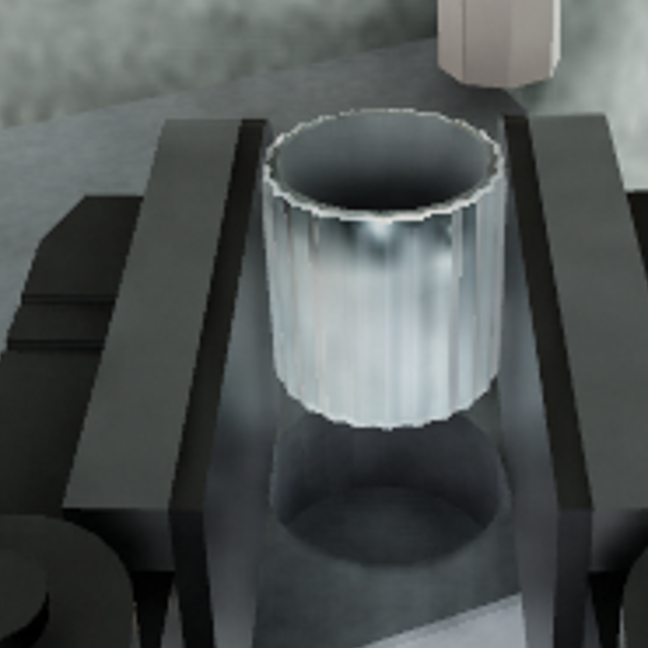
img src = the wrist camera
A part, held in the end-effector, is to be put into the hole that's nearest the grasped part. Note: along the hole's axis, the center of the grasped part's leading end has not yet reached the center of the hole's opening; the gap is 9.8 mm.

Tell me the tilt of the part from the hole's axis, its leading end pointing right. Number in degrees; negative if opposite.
1
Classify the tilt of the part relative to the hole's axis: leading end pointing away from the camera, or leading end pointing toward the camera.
toward
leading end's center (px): [386, 367]
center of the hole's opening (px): [384, 474]
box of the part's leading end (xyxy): [274, 305, 500, 437]
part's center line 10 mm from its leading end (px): [384, 238]
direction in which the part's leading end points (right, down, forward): [0.03, 0.92, 0.39]
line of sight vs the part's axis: 55°
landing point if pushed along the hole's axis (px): [386, 473]
